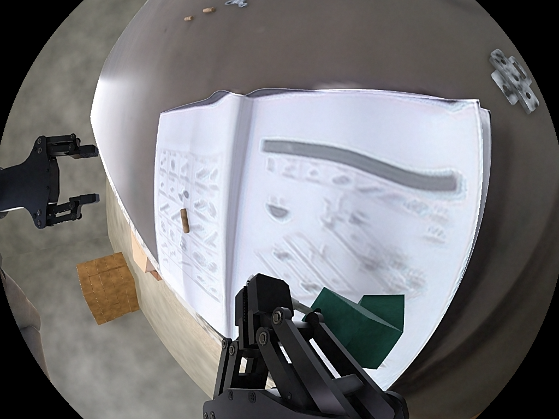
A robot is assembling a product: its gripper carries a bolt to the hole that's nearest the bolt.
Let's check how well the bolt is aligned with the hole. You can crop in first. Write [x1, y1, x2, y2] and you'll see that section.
[270, 280, 370, 380]
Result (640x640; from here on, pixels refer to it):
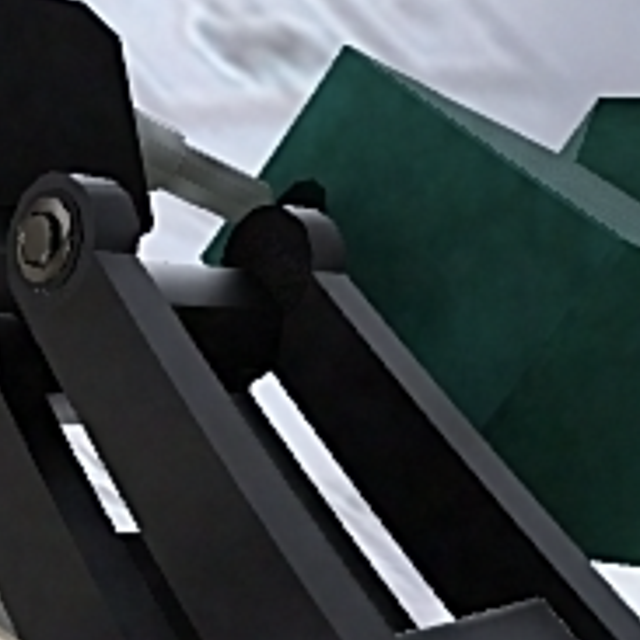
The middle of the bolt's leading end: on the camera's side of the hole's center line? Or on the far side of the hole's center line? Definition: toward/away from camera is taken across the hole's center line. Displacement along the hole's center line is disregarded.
far side
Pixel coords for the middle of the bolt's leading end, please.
(254, 204)
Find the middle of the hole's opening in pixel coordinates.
(295, 219)
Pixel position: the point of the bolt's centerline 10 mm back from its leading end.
(161, 160)
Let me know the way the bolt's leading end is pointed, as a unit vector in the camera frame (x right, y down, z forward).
[0.81, 0.57, 0.18]
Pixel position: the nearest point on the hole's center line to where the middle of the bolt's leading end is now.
(270, 209)
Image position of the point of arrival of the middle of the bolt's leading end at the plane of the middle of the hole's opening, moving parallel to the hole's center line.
(278, 215)
